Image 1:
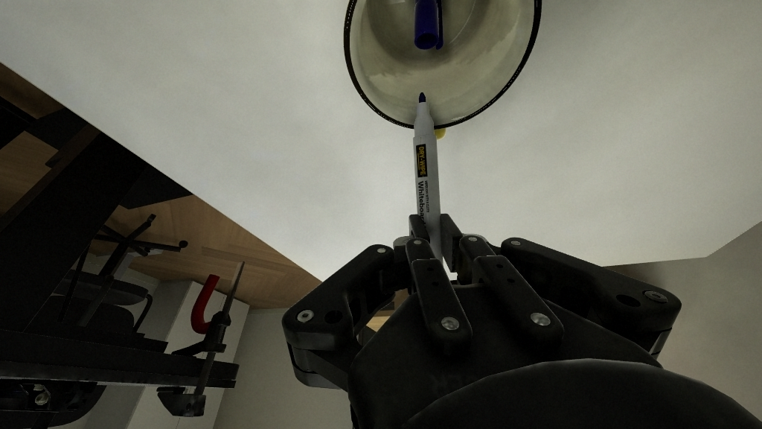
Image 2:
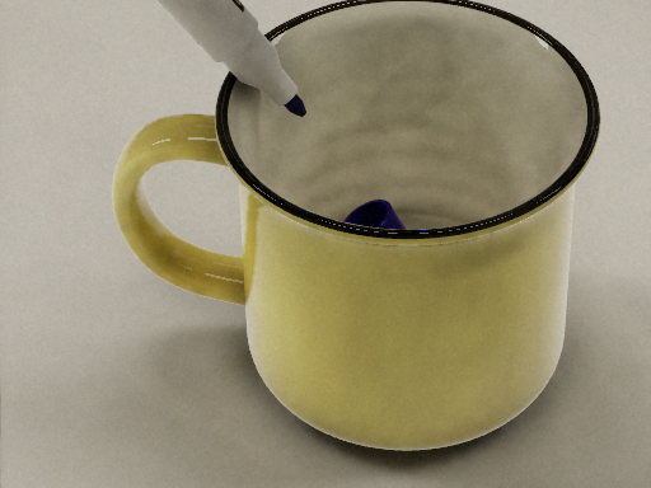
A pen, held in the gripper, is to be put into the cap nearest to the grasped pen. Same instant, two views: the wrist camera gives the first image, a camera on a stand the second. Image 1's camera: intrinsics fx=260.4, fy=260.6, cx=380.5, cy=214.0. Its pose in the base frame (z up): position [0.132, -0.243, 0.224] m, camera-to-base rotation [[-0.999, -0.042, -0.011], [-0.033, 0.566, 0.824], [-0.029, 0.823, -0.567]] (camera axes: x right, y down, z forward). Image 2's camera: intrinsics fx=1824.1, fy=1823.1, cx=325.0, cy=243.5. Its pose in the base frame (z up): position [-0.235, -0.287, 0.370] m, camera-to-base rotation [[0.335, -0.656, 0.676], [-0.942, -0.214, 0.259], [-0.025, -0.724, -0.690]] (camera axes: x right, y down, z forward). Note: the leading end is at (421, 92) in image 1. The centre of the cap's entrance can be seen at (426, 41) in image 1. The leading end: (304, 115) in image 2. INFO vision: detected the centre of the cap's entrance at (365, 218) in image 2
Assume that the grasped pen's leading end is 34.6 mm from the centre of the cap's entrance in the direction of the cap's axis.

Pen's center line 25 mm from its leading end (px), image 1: (424, 132)
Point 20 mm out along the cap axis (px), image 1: (426, 70)
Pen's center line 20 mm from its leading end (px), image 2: (256, 63)
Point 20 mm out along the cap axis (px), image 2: (329, 164)
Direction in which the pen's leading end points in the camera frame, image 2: [0.61, 0.63, 0.47]
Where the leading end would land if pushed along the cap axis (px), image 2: (368, 211)
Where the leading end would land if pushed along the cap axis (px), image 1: (421, 41)

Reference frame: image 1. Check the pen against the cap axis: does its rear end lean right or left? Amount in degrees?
2.8° right

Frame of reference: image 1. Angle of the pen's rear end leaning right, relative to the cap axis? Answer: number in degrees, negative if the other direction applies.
+2.8

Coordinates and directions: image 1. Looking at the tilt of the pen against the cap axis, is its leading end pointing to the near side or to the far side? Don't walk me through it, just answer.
Near side

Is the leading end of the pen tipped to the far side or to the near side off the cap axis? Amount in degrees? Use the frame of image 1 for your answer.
8.1° to the near side

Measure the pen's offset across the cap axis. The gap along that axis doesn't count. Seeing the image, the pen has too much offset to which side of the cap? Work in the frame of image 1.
The left

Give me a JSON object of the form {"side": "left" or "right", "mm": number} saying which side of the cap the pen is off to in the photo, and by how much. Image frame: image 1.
{"side": "left", "mm": 3.3}
